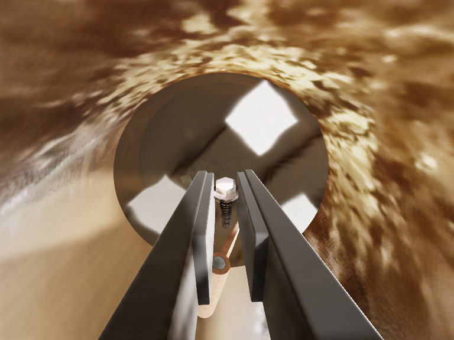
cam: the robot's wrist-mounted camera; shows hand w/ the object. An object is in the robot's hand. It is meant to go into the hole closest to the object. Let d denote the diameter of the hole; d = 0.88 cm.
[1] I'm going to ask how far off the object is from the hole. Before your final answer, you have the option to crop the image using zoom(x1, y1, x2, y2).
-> zoom(160, 160, 290, 290)
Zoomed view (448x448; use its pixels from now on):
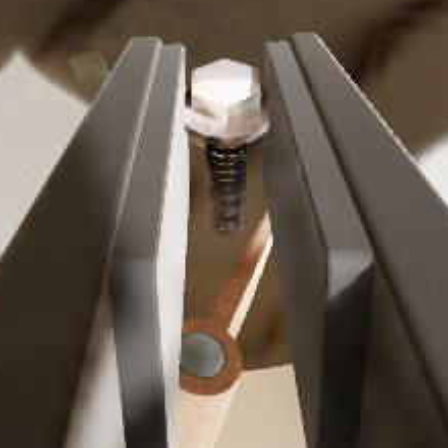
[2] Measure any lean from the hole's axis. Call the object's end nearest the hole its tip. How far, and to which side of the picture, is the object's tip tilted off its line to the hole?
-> 11° to the right
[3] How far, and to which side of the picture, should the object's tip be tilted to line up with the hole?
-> 11° to the left
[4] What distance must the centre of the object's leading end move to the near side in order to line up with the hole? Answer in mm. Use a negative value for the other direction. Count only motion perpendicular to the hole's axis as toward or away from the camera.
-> -3
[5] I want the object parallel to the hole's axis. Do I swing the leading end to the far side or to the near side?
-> Near side
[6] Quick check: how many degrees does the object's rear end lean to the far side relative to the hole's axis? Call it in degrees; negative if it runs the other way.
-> -16
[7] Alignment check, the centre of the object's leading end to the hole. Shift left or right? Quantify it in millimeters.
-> 3 mm right
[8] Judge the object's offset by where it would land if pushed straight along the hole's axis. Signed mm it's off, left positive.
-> 3 mm
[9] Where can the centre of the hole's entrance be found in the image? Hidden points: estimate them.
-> [200, 354]
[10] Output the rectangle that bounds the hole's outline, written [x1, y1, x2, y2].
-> [176, 332, 224, 377]
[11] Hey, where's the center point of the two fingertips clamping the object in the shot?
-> [225, 115]
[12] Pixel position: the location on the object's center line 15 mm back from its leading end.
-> [226, 153]
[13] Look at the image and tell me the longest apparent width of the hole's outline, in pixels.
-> 50
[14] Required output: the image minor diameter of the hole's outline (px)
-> 42
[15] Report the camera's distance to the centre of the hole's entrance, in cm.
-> 11.2 cm
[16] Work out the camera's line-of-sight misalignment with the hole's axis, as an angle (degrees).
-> 41
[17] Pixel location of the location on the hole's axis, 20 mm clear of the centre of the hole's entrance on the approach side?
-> [229, 267]
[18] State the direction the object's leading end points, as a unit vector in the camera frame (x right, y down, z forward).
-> [0.00, 0.84, 0.54]
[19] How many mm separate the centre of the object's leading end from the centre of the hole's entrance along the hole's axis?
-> 31 mm
